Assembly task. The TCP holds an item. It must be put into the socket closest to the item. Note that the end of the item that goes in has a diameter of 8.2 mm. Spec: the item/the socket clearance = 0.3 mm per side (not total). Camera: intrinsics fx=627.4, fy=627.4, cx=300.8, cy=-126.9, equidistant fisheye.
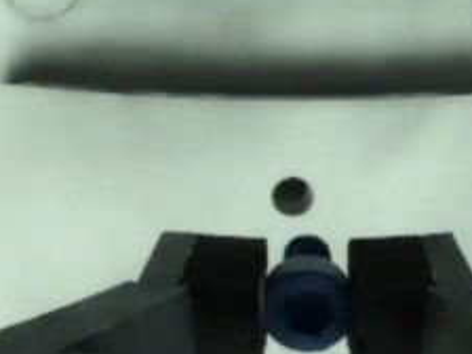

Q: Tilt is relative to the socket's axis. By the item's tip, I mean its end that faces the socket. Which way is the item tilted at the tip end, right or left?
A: Right
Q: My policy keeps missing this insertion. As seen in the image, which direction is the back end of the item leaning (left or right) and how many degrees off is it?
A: Left, 6.3 degrees
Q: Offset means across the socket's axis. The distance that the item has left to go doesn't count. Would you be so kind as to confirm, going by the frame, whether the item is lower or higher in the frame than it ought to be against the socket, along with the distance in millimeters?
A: Lower, 4 mm
